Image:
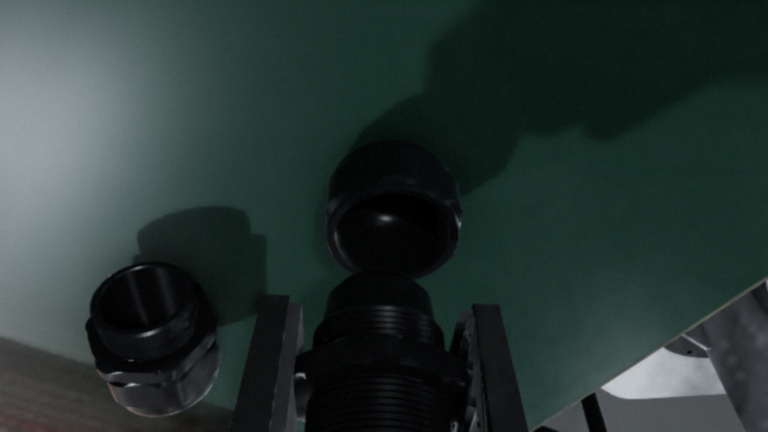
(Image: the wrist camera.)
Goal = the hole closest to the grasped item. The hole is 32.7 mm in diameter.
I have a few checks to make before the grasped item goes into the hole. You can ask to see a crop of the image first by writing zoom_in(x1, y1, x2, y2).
zoom_in(150, 32, 550, 432)
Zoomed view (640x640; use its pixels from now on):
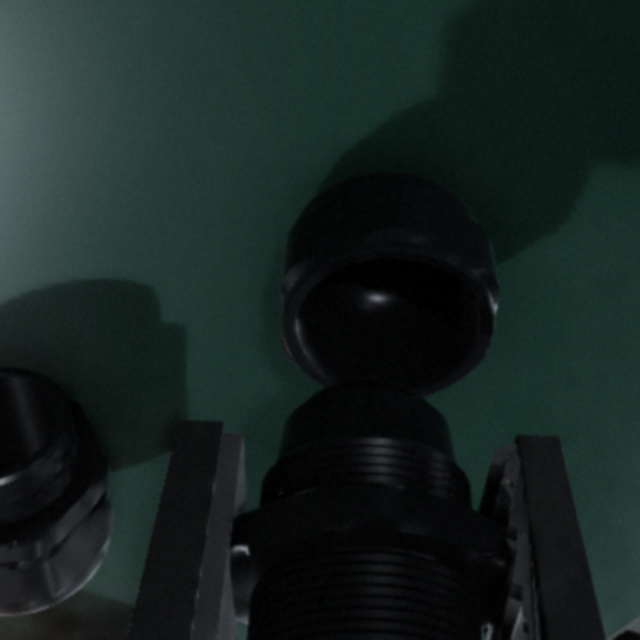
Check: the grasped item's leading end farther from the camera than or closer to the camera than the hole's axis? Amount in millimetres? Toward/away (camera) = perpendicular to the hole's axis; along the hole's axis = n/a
1.5 mm farther
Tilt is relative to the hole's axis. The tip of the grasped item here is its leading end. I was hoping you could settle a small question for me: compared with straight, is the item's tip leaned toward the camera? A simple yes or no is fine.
Yes
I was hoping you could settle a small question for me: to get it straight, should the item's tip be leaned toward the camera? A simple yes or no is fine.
No
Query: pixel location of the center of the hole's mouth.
(388, 331)
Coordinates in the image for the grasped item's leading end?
(366, 413)
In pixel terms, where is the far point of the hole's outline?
(389, 394)
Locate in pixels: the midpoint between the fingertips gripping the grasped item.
(365, 491)
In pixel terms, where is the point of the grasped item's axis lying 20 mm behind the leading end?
(365, 523)
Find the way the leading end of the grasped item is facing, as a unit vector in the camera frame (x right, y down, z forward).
[0.00, -0.75, 0.66]
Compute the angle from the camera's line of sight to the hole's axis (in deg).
44.2
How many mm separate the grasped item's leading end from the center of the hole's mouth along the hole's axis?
17.9 mm
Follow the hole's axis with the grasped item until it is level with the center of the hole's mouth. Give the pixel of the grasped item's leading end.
(366, 337)
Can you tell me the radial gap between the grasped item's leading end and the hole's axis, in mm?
4.4
